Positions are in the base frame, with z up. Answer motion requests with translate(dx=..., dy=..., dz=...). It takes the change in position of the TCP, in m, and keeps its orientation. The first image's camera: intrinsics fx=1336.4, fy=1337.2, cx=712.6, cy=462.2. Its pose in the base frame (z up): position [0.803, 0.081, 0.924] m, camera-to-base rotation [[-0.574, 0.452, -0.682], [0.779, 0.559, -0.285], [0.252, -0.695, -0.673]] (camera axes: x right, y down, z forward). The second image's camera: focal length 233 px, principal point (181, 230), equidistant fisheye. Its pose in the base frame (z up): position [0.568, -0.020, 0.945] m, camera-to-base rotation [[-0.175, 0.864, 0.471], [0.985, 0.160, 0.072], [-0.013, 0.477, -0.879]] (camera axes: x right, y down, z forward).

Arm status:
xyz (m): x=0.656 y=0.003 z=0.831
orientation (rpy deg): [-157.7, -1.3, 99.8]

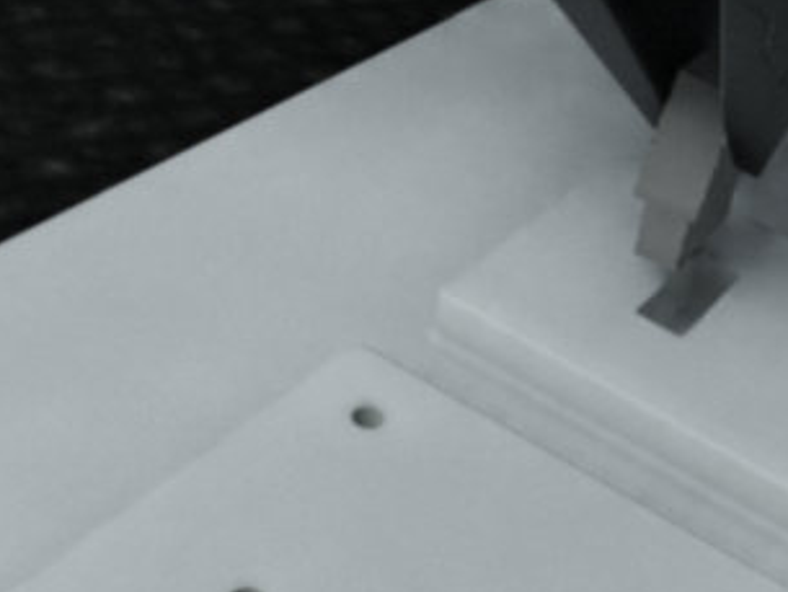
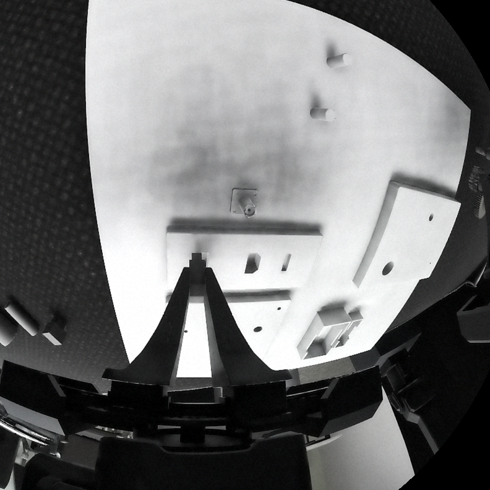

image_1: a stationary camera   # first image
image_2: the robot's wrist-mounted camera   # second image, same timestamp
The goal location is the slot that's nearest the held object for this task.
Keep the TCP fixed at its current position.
translate(dx=0.000, dy=0.000, dz=0.000)
